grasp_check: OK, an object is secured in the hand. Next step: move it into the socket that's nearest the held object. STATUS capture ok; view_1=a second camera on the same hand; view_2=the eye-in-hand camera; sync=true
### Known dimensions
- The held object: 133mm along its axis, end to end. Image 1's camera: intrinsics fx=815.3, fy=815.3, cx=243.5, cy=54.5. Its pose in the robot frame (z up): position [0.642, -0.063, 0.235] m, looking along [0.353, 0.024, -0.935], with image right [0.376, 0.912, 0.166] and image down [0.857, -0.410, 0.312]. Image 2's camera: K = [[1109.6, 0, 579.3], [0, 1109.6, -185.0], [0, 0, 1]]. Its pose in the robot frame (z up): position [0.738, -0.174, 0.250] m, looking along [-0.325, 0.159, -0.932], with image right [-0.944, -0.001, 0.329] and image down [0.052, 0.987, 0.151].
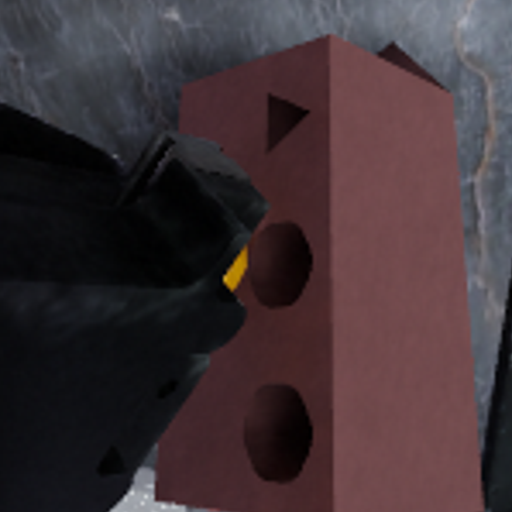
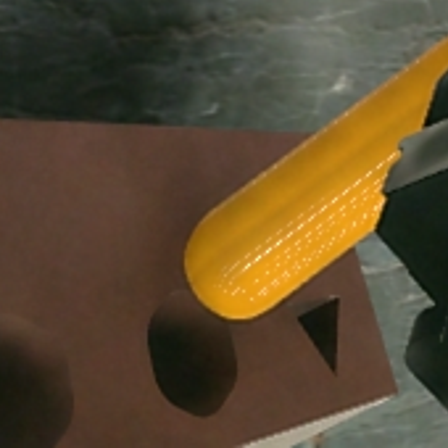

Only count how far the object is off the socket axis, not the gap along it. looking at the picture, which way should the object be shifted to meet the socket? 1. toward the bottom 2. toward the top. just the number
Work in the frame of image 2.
1
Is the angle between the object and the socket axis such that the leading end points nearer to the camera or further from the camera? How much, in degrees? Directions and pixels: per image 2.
nearer, 18°
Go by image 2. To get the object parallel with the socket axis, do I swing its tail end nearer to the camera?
yes
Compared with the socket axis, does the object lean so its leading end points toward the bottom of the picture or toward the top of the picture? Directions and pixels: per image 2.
down
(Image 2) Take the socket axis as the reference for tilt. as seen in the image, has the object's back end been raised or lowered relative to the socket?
it's been raised.
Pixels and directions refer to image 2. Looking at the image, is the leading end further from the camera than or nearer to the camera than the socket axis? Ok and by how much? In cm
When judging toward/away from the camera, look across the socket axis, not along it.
0.00 cm
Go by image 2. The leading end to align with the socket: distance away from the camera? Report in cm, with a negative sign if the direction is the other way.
0.00
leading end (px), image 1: (237, 271)
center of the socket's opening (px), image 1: (278, 264)
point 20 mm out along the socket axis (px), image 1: (209, 250)
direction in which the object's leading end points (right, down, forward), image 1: [0.81, 0.47, 0.36]
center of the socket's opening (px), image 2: (194, 352)
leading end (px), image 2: (200, 288)
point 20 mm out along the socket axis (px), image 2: (300, 296)
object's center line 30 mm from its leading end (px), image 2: (367, 163)
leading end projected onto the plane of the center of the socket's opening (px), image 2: (175, 302)
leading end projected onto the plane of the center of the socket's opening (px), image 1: (253, 274)
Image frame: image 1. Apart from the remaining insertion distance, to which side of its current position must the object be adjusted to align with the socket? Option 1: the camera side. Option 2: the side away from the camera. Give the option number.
1
